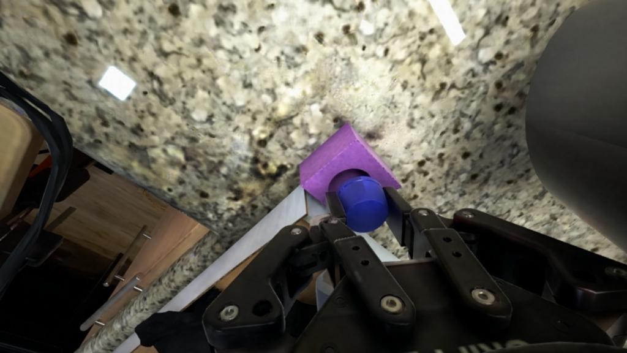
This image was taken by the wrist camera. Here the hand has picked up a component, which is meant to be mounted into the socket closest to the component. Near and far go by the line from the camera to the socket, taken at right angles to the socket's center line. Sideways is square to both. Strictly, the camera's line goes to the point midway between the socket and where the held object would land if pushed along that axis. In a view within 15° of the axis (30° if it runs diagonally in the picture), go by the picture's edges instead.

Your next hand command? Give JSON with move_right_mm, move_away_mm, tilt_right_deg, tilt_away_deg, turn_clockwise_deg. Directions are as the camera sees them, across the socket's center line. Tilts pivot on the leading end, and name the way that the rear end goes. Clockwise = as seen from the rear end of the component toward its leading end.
{"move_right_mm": -3.3, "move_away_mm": 3.1, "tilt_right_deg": 0, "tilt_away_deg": 0, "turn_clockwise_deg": 0}
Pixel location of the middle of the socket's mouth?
(350, 188)
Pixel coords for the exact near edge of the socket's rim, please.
(344, 170)
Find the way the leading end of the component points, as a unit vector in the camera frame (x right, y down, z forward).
[-0.08, -0.53, 0.84]
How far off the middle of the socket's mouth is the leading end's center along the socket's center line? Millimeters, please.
14.7 mm
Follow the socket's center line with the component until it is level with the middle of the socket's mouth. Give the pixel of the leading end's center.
(353, 183)
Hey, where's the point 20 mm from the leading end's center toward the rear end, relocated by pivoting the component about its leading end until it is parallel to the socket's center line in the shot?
(365, 215)
